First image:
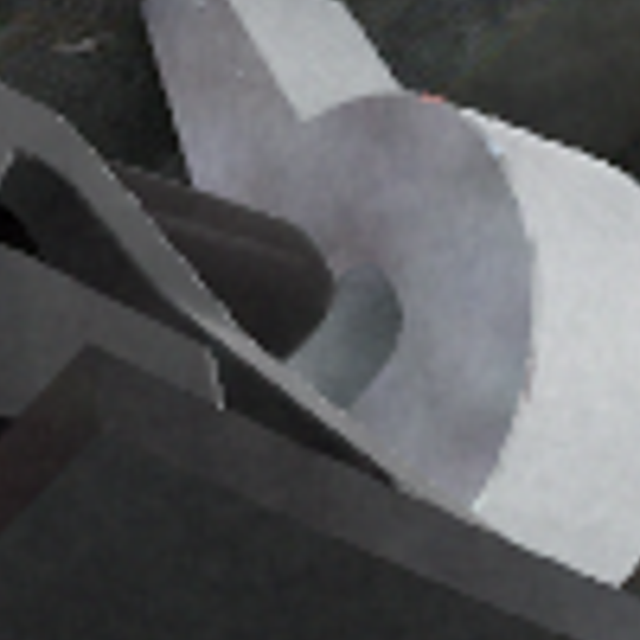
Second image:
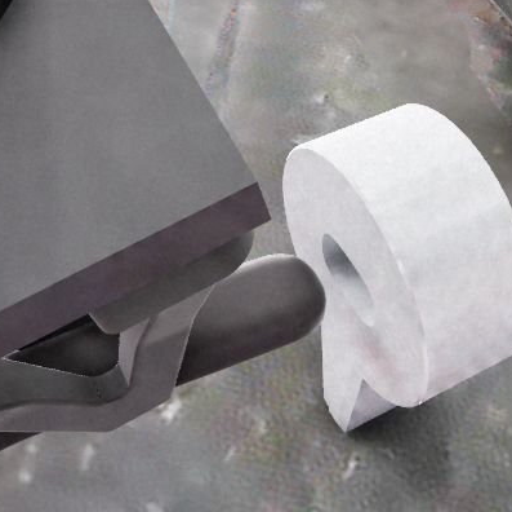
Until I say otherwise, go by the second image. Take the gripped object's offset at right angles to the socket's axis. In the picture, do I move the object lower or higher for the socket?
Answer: Move it lower in the picture.
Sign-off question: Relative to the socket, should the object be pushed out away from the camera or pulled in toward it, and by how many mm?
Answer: In toward the camera, 2.3 mm
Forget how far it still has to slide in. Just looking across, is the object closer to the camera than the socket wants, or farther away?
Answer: farther away
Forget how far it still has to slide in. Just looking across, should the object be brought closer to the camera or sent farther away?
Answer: closer
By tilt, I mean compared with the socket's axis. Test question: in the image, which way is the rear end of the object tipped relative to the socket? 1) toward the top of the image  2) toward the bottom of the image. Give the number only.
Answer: 1
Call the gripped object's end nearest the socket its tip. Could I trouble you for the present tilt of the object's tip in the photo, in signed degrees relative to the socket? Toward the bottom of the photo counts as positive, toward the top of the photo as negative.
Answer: +3°
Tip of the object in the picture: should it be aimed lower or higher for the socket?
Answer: higher
